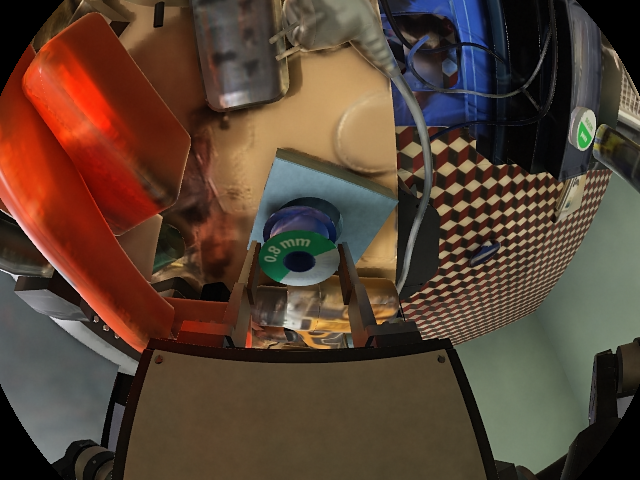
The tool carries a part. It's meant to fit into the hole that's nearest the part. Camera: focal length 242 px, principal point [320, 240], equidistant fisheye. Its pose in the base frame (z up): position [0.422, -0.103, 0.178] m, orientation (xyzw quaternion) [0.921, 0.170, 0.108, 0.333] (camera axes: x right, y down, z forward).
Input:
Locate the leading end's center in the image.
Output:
[299, 235]

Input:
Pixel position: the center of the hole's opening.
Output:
[307, 227]

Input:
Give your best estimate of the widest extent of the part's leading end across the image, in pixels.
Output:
73

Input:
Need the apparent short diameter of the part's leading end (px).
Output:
54

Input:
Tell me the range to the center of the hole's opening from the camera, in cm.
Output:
19.9 cm

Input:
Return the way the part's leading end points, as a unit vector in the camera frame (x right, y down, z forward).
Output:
[-0.05, -0.69, 0.72]

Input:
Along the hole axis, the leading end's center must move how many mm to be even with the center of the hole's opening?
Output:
13.4 mm

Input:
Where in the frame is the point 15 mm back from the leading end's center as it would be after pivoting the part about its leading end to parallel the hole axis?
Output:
[300, 248]

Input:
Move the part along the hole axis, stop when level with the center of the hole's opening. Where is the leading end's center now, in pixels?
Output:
[299, 225]

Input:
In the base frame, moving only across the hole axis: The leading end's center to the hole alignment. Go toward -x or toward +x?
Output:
+x

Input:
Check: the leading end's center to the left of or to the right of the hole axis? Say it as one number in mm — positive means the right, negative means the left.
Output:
-6.8

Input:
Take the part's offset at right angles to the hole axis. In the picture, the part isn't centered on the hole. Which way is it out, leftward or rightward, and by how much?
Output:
Leftward, 6.8 mm

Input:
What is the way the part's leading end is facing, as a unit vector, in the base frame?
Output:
[0.01, 0.06, -1.00]

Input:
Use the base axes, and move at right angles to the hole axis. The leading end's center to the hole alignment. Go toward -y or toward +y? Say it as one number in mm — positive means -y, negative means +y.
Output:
0.4

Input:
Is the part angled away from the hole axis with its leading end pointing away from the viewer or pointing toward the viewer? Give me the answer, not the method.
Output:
Toward

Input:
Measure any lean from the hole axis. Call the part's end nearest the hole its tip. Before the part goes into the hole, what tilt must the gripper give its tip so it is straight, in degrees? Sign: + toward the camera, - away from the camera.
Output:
-2.9°

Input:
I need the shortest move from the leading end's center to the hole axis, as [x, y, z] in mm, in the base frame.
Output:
[7.6, -0.4, 0.0]

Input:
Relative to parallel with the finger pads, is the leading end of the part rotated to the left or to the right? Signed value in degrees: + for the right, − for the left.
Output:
0.2

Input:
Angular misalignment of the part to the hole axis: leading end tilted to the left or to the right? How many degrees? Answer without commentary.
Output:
2.0° right

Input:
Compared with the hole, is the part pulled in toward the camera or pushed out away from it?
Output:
Pulled in

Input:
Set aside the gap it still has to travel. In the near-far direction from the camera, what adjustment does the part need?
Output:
Move it farther from the camera.

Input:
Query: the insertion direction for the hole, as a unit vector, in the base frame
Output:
[0.00, 0.00, -1.00]
